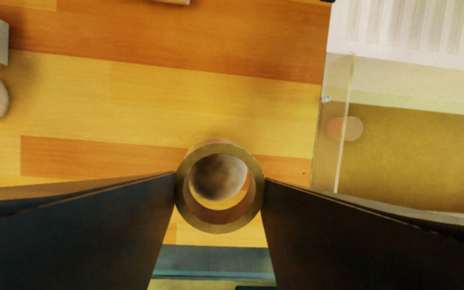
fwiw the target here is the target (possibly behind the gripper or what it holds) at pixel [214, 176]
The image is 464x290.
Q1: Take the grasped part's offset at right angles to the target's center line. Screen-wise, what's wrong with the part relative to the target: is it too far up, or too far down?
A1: It's too far down on the screen.

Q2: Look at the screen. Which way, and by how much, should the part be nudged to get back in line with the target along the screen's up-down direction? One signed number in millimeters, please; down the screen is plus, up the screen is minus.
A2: -1.5 mm

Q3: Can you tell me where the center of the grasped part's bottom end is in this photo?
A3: (219,180)

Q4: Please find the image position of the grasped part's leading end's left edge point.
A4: (179,181)

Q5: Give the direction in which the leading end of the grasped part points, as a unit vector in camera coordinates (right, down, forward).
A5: [-0.08, -0.08, 0.99]

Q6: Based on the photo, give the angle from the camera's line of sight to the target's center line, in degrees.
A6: 15

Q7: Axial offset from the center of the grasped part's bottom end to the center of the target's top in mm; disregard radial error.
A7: Unclear from nearly end-on: roughly 0 to 10 mm. A look from the side would help.

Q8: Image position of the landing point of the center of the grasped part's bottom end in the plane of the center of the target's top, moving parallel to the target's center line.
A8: (219,179)
